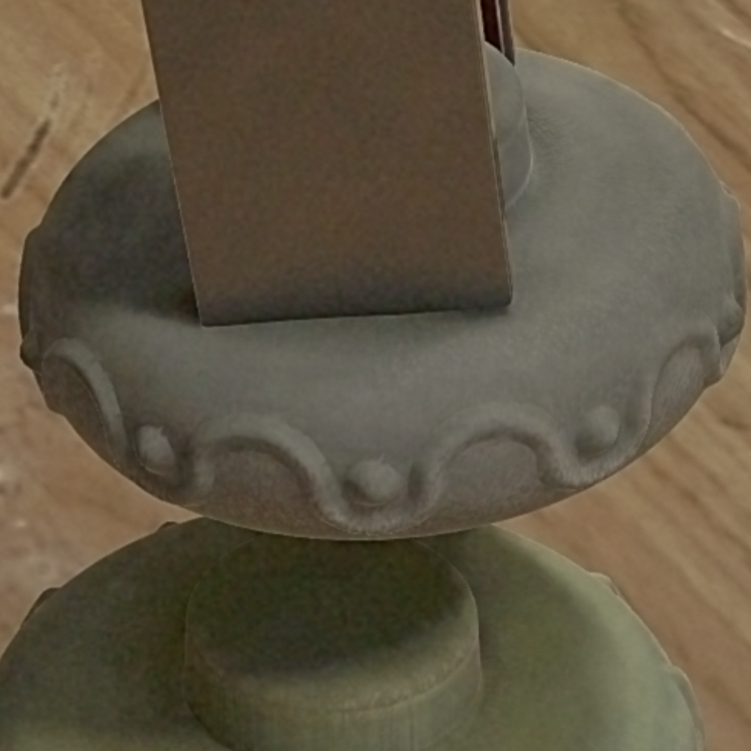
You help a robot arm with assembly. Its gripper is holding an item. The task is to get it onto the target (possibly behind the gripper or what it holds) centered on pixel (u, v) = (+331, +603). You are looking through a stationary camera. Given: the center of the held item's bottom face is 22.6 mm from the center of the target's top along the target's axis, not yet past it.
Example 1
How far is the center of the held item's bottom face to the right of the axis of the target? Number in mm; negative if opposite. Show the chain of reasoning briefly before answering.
Bottom at [388, 359], target at [331, 603]
Gap along the axis ≈ 22.6 mm
Pushed straight on, it lands at [387, 568]
Its miss has a component of 56.0 px to the right
Scale that way ≈ 11.33 px/mm
Offset = 56.0 / 11.33 = 4.9 mm
Answer: 4.9
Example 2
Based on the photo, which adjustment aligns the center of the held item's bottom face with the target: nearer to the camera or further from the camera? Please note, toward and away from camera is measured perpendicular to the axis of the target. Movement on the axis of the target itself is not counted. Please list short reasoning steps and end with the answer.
Bottom at [388, 359], target at [331, 603]
Gap along the axis ≈ 22.6 mm
Pushed straight on, it lands at [387, 568]
Its miss has a component of 34.7 px further from the camera
Scale that way ≈ 6.96 px/mm
Offset = 34.7 / 6.96 = 5.0 mm
Answer: nearer
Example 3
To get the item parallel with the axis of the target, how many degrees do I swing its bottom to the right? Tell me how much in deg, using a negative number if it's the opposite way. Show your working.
Bottom at [388, 359]
10 mm back along its center line: [380, 261]
If it were straight, that would be at [388, 261]
The difference has a component of 8.3 px to the left
At about 11.9 px/mm, that's 8.3 / 11.9 = 0.7 mm
Its rear end leans asin(0.7 / 10) = 4° that way, so its bottom points to the right
Answer: -4
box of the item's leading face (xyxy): [69, 188, 711, 554]
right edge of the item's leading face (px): [711, 339]
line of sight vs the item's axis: 56 deg
